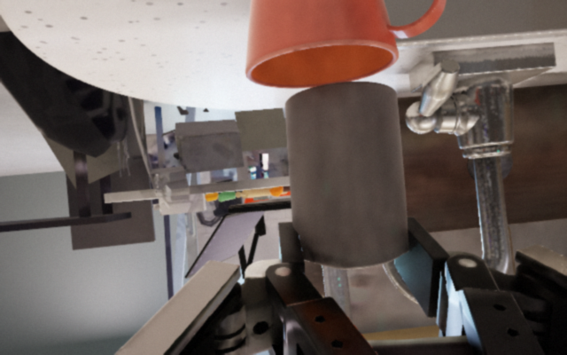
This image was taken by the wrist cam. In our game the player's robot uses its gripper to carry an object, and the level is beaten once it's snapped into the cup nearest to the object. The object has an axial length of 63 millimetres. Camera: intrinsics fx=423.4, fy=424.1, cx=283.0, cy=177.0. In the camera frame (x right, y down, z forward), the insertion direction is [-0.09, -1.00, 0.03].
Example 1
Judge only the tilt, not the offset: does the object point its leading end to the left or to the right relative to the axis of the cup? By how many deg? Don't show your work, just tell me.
1.2° right
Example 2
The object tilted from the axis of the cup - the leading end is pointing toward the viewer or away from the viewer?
away
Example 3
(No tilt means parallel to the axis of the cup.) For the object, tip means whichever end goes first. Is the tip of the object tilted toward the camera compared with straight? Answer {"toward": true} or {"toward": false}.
{"toward": false}
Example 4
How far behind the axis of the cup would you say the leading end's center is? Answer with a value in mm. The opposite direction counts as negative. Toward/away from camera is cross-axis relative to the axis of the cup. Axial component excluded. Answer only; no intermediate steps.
3
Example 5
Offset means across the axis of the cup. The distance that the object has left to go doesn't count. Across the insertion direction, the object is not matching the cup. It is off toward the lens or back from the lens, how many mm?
Back from the lens, 3 mm.
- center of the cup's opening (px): (321, 69)
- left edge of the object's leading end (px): (285, 105)
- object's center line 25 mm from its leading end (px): (344, 163)
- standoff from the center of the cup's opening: 12 mm
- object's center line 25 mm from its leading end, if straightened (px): (346, 164)
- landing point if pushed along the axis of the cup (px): (336, 69)
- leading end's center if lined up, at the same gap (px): (324, 100)
